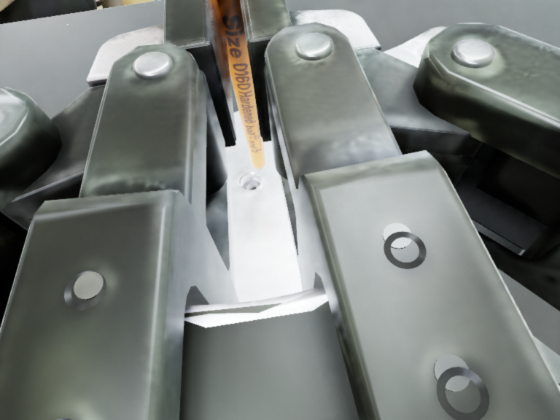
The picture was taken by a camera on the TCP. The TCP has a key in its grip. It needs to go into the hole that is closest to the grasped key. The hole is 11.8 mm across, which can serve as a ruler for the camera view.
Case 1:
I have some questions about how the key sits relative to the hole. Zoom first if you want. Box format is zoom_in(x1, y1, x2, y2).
zoom_in(220, 110, 320, 210)
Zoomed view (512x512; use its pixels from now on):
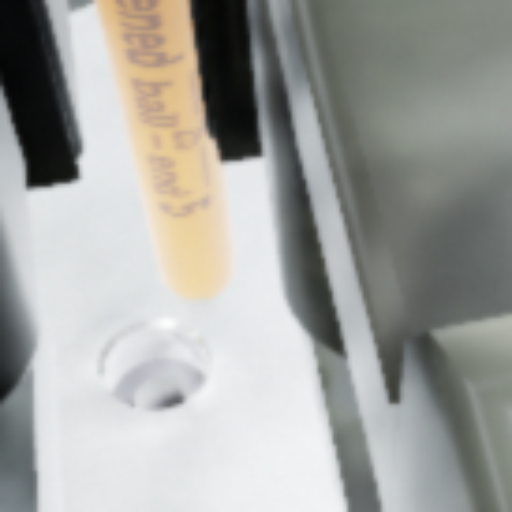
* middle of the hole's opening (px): (155, 364)
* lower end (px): (203, 300)
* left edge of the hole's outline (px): (102, 373)
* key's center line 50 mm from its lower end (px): (166, 97)
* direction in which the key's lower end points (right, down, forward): [0.00, 0.21, 0.98]
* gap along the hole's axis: 14.6 mm
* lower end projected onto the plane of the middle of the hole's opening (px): (215, 383)

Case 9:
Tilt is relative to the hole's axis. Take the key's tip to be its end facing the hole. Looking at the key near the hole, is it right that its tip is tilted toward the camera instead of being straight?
No

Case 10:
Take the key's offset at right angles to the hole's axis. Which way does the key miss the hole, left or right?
right

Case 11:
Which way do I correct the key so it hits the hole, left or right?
left

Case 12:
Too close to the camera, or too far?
Too close.

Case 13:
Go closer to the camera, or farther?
Farther.
